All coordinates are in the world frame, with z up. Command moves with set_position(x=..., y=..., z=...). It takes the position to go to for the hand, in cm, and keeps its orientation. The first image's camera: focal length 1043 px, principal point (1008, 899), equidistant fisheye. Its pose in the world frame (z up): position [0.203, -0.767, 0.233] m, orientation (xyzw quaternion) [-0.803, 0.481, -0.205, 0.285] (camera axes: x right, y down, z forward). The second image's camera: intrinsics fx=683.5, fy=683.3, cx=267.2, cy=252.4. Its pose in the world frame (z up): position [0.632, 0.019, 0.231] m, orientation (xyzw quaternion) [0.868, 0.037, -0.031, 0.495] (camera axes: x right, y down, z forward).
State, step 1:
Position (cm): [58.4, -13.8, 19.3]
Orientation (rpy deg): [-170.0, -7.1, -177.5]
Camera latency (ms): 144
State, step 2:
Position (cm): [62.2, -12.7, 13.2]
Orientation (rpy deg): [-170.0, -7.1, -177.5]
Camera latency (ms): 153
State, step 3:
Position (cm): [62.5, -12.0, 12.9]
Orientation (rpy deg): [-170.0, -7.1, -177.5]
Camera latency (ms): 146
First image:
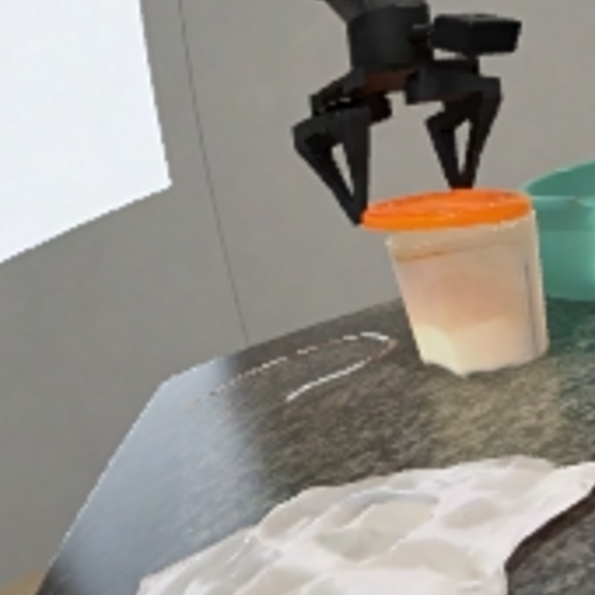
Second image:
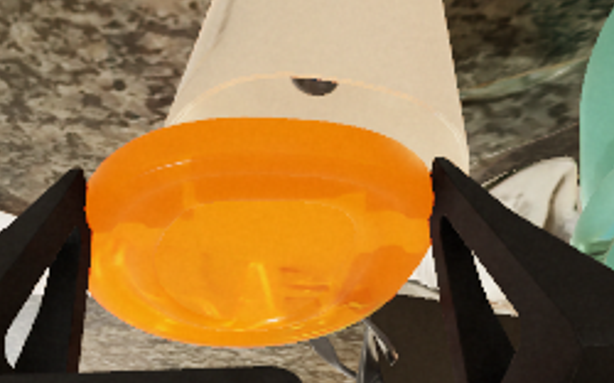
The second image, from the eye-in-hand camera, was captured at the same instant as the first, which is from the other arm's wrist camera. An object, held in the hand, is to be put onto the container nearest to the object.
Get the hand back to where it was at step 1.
set_position(x=58.4, y=-13.8, z=19.3)
